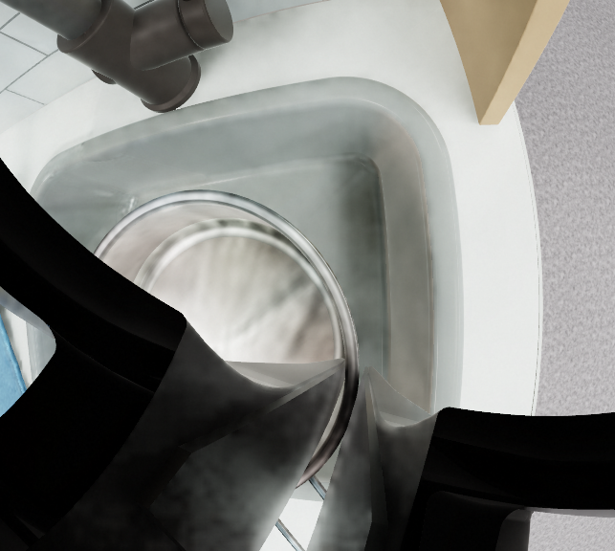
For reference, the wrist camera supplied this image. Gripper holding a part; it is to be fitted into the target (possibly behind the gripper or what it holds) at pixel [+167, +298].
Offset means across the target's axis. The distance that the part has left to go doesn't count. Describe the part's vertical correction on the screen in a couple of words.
Move it up
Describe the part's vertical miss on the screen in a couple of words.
Too far down
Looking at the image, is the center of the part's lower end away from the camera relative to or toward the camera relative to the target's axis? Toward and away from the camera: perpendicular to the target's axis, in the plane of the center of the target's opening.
Toward
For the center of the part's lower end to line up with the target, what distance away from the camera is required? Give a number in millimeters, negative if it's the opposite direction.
34
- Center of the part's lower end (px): (227, 343)
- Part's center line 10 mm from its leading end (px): (215, 348)
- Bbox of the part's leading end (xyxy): [136, 224, 347, 451]
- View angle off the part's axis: 28°
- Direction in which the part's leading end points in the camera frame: [0.39, 0.00, 0.92]
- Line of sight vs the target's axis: 35°
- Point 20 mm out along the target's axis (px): (139, 301)
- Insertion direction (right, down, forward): [0.38, 0.00, 0.92]
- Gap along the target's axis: 17 mm
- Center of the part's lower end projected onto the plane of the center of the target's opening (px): (245, 336)
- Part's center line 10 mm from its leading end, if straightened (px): (215, 348)
